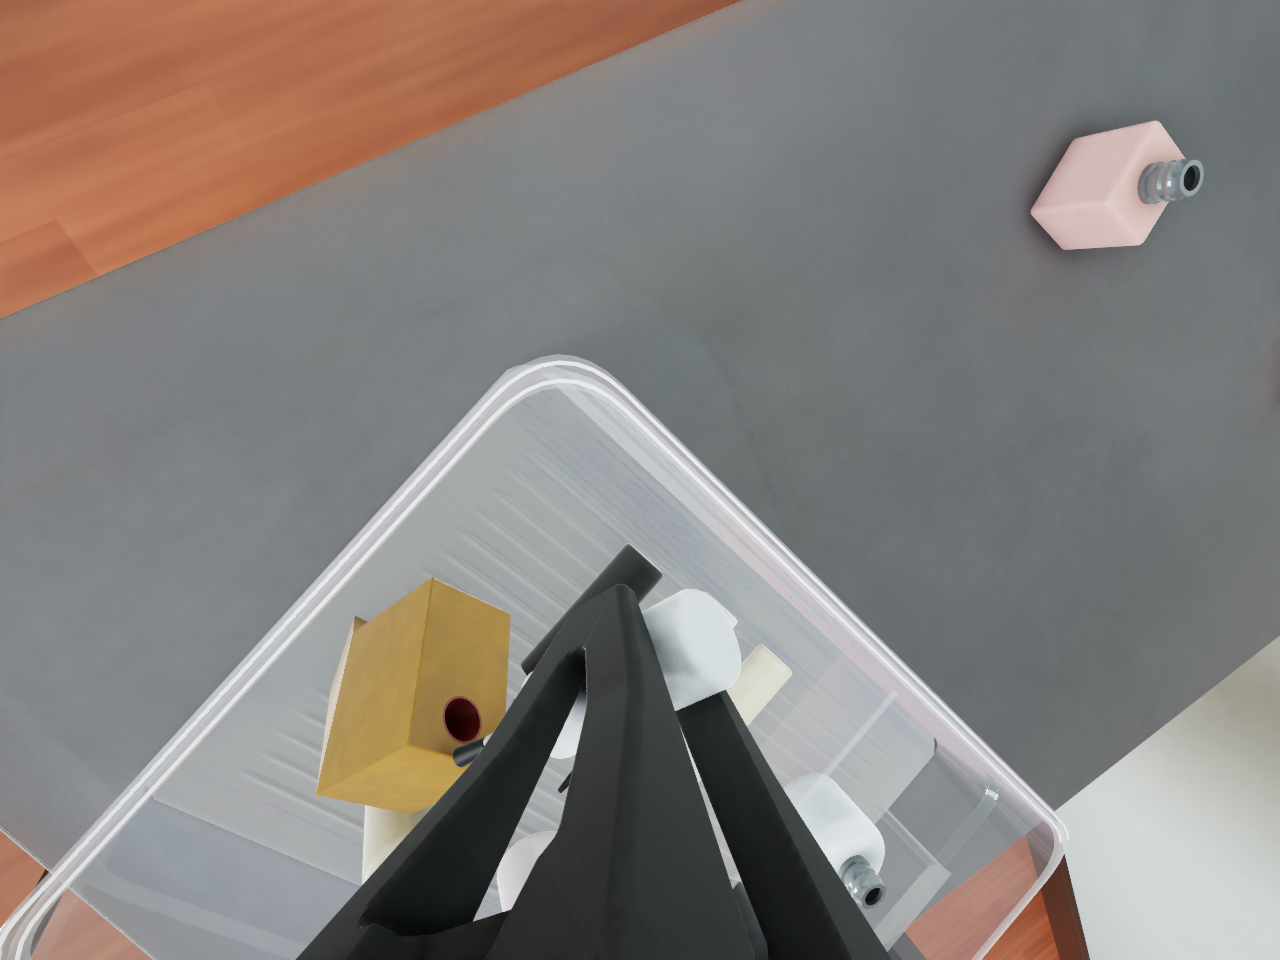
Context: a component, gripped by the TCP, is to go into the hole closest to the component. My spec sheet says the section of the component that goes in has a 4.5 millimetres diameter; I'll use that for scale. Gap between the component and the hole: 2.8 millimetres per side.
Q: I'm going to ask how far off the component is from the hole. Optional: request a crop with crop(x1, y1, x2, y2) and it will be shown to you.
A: crop(350, 670, 550, 870)
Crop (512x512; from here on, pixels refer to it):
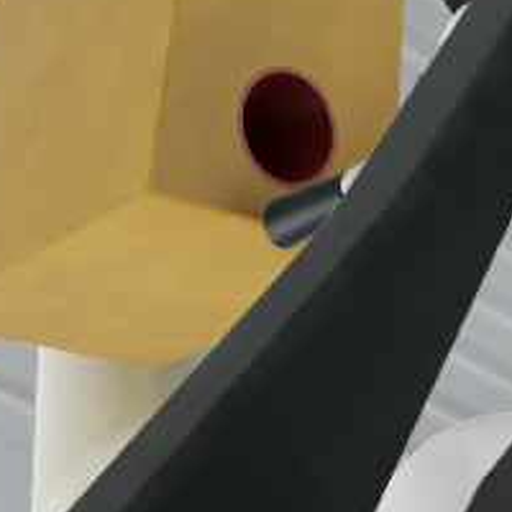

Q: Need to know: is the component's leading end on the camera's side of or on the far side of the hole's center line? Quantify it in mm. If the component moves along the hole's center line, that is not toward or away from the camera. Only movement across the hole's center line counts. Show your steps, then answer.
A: Leading end at (283, 223), hole at (288, 126)
Gap along the axis ≈ 1.8 mm
Pushed straight in, it lands at (270, 229)
Its miss has a component of 55.8 px towards the camera
Scale that way ≈ 8.91 px/mm
Offset = 55.8 / 8.91 = 6.3 mm
=> Camera's side, 6.3 mm
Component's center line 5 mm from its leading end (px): (318, 205)
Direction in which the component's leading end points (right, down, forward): [-0.74, 0.49, 0.46]
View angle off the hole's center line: 42°
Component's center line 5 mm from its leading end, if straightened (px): (320, 205)
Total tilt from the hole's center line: 2°
